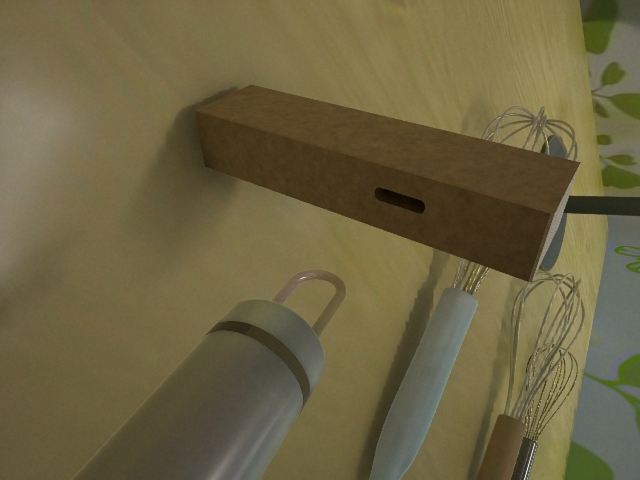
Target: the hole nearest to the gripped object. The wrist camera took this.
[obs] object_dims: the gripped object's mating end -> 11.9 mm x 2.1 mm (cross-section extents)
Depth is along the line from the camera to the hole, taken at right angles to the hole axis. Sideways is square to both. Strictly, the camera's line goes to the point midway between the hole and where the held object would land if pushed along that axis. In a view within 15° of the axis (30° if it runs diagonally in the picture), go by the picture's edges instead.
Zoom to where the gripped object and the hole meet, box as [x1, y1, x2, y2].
[170, 130, 500, 460]
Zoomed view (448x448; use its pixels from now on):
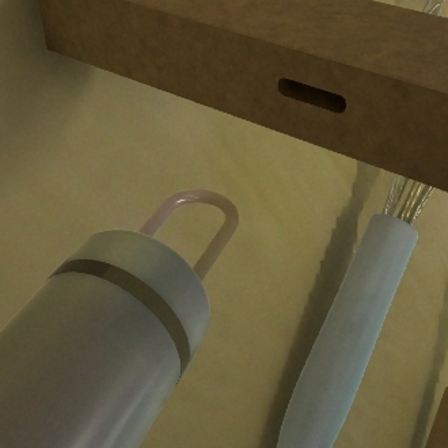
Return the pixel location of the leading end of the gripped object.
(215, 194)
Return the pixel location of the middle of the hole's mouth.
(311, 95)
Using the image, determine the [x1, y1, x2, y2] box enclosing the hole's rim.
[277, 78, 346, 113]
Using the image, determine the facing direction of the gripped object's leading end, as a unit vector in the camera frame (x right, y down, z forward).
[0.43, -0.50, 0.75]
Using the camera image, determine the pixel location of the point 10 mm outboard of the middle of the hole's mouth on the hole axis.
(284, 122)
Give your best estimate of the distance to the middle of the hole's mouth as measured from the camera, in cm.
11.8 cm
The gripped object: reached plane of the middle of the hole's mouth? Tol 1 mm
no
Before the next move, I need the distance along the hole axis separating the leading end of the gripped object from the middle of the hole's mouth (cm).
3.0
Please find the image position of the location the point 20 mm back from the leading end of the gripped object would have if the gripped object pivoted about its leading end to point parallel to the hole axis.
(130, 279)
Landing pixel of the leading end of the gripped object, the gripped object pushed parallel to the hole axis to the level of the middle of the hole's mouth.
(306, 101)
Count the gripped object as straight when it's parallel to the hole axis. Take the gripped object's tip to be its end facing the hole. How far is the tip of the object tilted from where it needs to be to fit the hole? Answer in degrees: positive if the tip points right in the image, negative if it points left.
-5.3°
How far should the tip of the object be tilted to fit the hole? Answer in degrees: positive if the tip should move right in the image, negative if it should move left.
+5.3°
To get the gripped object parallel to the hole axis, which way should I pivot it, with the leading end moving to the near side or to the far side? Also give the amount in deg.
7.4 degrees to the near side
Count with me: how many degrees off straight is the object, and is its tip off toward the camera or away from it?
7.4 degrees, away from the camera.
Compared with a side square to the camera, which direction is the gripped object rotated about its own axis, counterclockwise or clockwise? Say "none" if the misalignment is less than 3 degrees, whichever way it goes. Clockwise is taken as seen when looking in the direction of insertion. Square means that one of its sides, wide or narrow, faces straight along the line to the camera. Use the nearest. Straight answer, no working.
counterclockwise
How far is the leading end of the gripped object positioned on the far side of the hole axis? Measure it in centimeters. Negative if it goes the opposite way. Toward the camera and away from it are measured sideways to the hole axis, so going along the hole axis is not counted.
0.2
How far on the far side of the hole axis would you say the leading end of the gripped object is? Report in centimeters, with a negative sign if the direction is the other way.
0.2
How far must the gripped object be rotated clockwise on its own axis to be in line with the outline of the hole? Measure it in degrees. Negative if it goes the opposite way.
-0.3
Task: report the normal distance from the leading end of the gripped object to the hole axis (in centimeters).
0.2
